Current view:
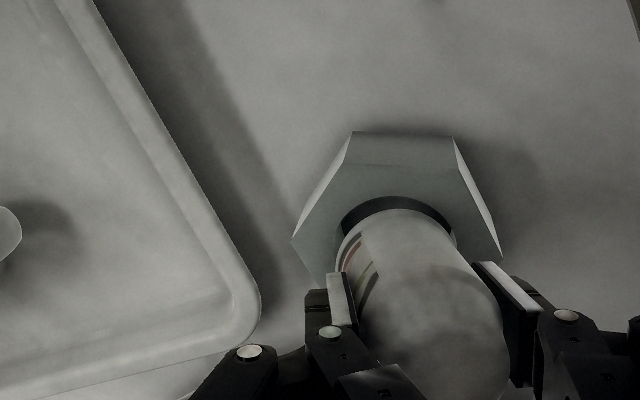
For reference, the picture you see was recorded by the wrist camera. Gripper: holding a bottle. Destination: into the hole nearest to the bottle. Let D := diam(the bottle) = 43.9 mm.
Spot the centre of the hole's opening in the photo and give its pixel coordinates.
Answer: (393, 251)
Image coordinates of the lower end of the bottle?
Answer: (395, 266)
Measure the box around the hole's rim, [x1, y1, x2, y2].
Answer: [332, 195, 456, 301]
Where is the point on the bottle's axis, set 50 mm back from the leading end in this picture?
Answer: (430, 334)
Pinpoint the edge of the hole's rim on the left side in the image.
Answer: (332, 247)
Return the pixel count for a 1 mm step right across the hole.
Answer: 2.7
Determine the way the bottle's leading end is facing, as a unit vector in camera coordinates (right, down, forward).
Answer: [-0.04, -0.24, 0.97]
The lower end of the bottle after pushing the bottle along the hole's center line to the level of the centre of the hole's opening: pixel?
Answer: (396, 255)
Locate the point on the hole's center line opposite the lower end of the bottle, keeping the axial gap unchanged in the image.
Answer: (393, 262)
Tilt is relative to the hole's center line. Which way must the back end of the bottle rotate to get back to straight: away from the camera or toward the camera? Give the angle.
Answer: Away from the camera, 13°
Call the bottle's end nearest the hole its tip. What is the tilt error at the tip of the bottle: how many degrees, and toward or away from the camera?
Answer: 13° away from the camera
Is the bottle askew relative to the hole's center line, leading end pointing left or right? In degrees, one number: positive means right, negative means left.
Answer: -12
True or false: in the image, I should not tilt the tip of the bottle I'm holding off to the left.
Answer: True
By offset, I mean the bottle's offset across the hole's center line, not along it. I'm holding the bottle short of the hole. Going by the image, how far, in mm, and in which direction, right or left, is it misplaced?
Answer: 1.0 mm, right
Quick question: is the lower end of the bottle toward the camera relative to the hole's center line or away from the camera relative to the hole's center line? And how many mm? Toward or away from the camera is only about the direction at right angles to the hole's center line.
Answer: Away, 1.8 mm
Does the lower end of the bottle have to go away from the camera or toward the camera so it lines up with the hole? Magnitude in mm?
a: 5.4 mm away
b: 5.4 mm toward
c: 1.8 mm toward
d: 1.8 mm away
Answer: c
